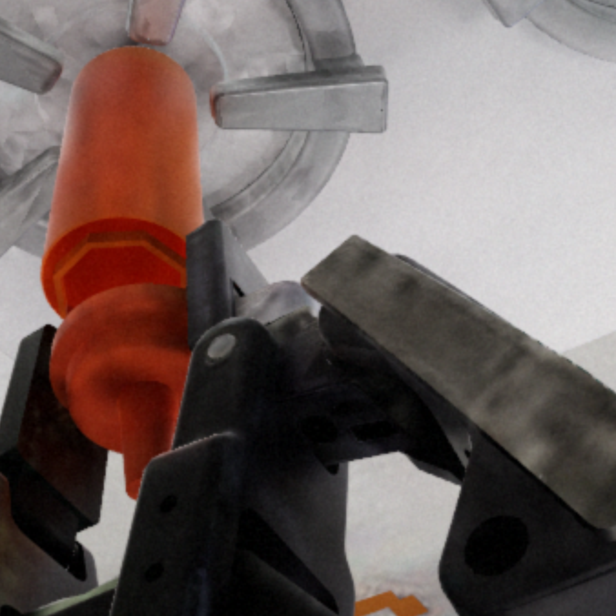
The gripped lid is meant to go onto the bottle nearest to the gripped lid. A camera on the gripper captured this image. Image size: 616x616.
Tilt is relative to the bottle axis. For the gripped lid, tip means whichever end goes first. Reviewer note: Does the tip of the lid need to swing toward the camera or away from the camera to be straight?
The tip needs to swing 3° toward the camera.
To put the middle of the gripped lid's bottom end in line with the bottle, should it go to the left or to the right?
Left
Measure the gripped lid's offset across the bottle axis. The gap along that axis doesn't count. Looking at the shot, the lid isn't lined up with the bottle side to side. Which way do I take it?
Left
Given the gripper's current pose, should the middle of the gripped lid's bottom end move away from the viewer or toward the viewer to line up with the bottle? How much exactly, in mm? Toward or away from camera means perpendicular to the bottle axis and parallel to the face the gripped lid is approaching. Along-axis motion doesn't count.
Away, 7.5 mm
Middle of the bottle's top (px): (122, 294)
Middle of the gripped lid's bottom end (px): (148, 358)
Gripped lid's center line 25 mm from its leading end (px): (147, 460)
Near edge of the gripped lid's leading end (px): (152, 279)
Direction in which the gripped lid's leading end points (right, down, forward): [0.06, -0.65, 0.76]
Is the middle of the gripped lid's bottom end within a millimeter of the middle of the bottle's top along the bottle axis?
No
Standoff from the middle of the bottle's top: 27.0 mm
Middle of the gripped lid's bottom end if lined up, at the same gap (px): (117, 386)
